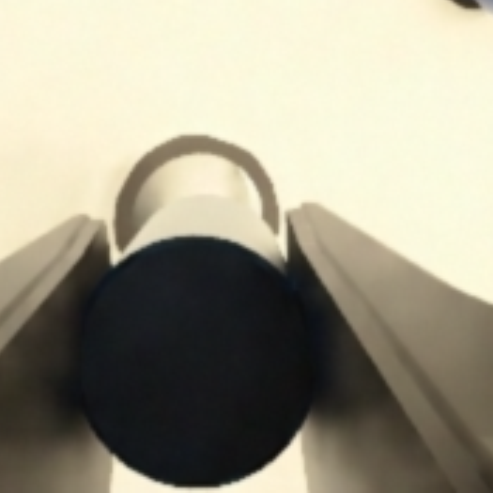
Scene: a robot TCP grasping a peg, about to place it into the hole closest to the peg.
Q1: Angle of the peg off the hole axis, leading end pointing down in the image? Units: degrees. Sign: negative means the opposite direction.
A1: 9
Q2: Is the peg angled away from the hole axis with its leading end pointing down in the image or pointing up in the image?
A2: Down
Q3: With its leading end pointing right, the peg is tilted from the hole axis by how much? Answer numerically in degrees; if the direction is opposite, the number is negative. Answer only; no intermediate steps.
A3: 12
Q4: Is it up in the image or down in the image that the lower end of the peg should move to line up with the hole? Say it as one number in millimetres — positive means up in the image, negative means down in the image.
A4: -2.2
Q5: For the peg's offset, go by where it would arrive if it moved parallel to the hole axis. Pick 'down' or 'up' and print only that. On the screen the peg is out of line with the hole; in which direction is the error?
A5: up
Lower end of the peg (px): (206, 272)
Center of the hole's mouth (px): (198, 220)
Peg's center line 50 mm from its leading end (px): (194, 361)
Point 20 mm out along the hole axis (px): (230, 261)
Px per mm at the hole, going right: 7.7
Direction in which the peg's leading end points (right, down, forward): [0.04, 0.13, 0.99]
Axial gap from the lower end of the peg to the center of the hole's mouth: 31.8 mm
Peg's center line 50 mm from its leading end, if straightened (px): (353, 481)
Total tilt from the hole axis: 15 deg
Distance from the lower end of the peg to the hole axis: 5.5 mm
